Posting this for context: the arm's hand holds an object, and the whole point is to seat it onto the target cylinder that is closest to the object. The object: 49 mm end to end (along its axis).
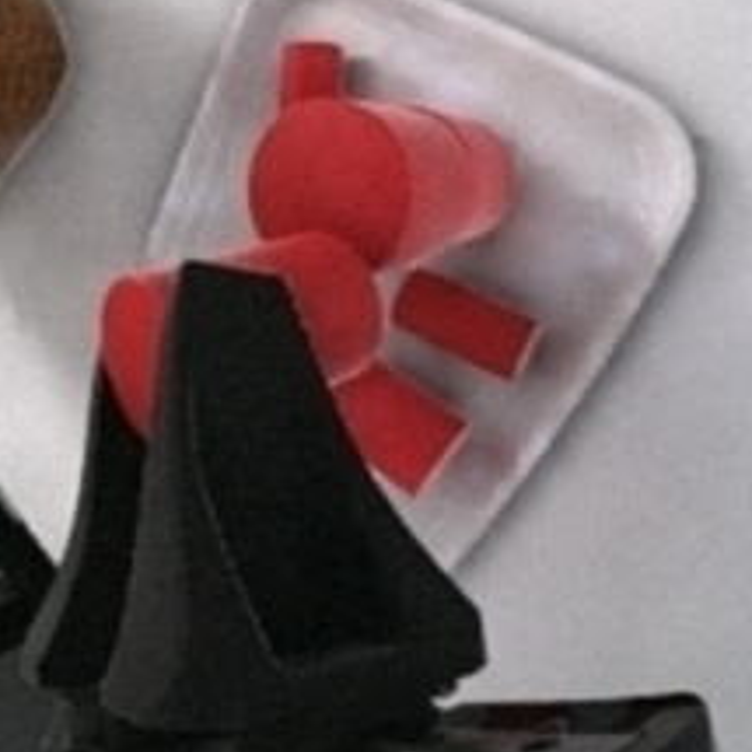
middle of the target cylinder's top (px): (322, 191)
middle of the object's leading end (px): (325, 305)
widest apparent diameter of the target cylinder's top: 188 px
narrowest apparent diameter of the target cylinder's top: 162 px
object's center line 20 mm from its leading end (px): (260, 328)
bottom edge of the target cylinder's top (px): (341, 285)
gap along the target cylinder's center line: 5.4 mm
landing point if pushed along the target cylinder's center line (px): (337, 301)
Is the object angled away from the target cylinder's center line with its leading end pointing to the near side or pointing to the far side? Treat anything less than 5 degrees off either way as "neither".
near side
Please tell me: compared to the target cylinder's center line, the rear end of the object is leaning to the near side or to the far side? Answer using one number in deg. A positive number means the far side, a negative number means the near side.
+14.8
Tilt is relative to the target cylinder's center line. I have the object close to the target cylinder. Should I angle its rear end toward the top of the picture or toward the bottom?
Top
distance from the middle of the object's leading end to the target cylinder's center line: 26.4 mm
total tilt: 15.1 degrees
